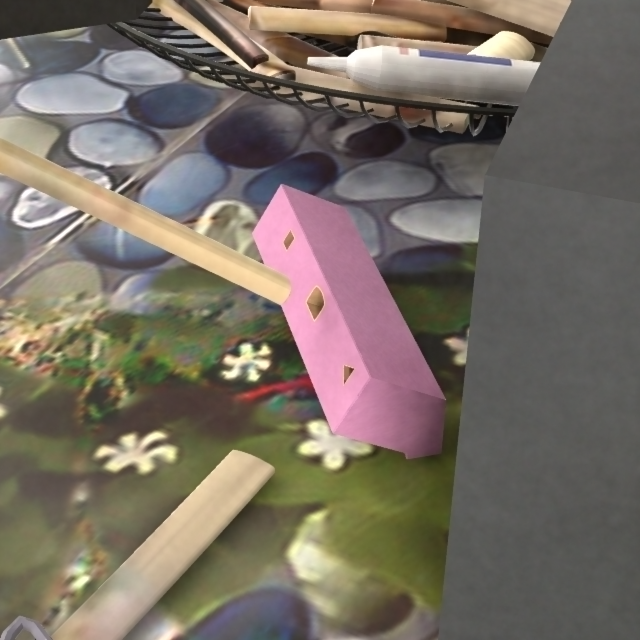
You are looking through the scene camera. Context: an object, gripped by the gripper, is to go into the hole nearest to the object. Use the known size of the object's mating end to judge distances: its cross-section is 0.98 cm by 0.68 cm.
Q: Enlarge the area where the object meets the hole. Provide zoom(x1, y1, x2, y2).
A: zoom(140, 160, 360, 380)
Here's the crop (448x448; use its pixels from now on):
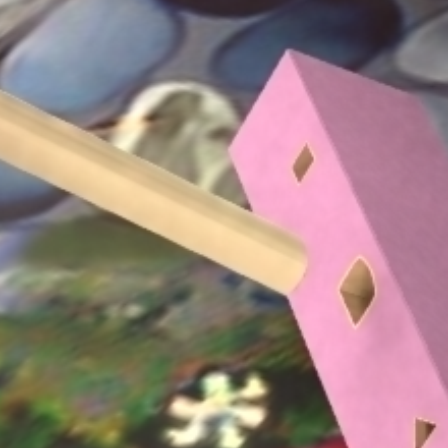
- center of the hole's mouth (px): (358, 289)
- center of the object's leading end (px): (297, 264)
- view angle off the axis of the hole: 61.4 degrees
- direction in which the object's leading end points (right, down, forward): [0.81, 0.38, 0.44]
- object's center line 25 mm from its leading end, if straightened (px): (155, 218)
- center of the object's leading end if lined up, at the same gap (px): (290, 266)
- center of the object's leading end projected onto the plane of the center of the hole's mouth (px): (365, 287)

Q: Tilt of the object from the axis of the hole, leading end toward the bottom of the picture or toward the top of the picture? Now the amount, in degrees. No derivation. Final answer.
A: 6.5 degrees down

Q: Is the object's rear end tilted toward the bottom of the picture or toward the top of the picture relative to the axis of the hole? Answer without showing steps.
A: up

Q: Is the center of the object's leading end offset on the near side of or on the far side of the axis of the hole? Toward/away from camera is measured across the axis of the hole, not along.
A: near side

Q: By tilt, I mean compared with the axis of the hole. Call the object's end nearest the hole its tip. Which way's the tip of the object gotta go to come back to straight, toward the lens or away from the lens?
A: Away

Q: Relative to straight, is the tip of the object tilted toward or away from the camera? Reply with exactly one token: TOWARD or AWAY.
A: TOWARD
